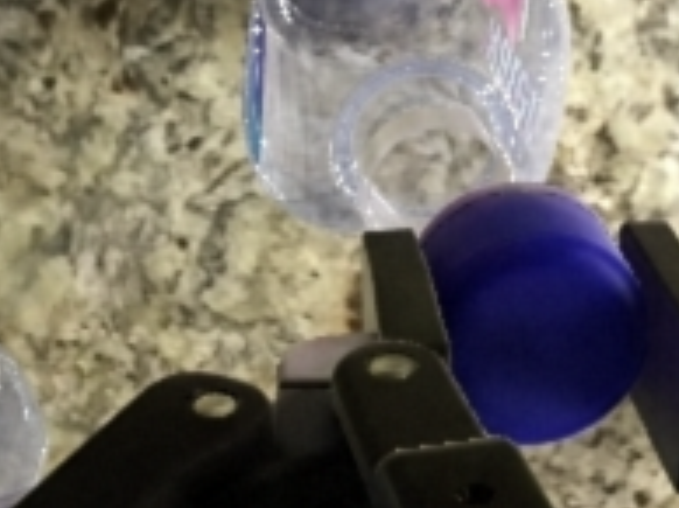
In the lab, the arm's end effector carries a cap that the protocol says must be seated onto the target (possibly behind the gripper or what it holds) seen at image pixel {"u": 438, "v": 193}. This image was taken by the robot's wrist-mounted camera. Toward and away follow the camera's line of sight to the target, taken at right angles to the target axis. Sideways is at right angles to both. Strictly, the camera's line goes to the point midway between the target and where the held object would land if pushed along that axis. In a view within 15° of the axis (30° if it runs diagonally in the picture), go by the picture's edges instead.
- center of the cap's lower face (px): (511, 283)
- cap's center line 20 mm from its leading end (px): (538, 346)
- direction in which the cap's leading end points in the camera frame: [0.00, -0.35, 0.94]
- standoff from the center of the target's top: 23 mm
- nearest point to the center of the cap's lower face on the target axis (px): (459, 262)
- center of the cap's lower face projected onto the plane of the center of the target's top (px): (485, 213)
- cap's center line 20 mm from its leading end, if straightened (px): (538, 357)
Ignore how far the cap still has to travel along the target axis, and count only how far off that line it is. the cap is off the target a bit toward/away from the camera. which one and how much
away, 6 mm
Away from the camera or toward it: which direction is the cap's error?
Away from the camera.
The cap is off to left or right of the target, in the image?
Right
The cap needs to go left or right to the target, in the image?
Left
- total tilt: 4°
